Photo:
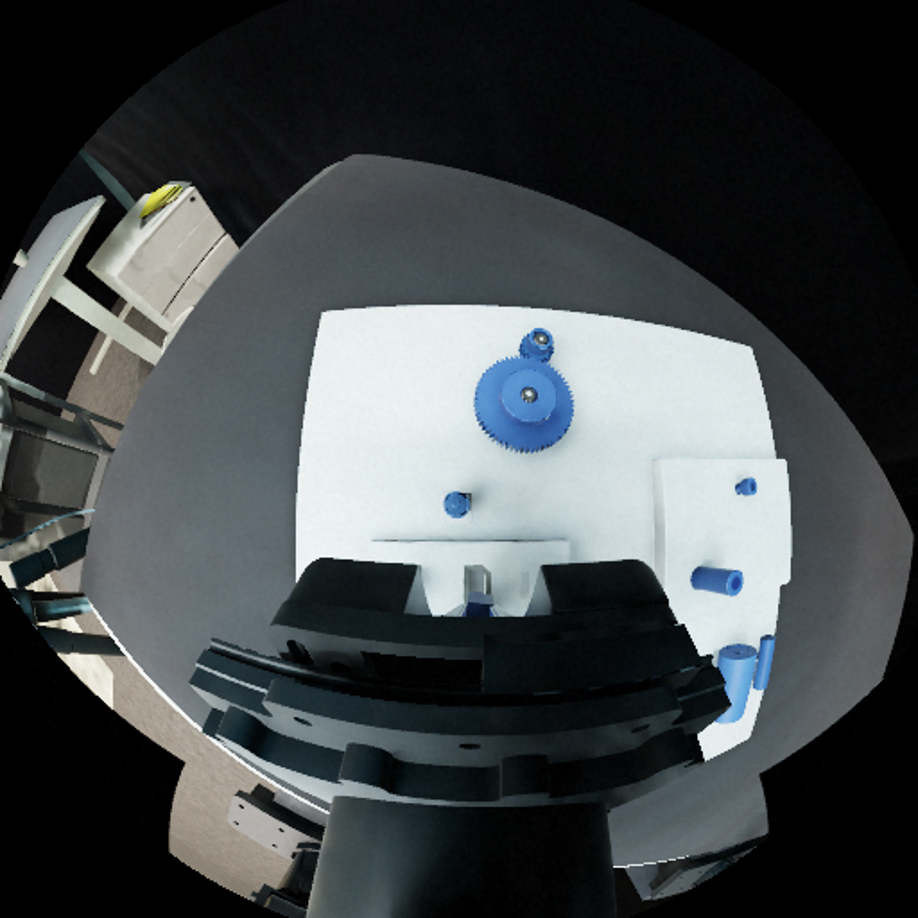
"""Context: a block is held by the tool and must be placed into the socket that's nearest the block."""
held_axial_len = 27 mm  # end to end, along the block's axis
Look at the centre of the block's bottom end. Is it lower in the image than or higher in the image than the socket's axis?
lower
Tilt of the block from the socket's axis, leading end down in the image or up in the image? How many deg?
4 degrees up
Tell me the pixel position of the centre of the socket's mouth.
(477, 585)
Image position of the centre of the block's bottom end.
(478, 606)
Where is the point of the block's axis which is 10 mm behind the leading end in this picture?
(478, 612)
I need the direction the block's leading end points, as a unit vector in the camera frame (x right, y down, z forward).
[0.06, 0.12, 0.99]
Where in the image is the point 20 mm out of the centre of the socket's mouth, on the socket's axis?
(479, 592)
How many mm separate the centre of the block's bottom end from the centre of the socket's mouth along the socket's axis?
Can't tell exactly when looking along the axis: about 4 to 24 mm. A look from the side would settle it.
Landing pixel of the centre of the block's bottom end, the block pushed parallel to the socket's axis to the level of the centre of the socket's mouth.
(476, 601)
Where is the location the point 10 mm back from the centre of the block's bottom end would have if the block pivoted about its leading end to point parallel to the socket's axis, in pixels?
(479, 611)
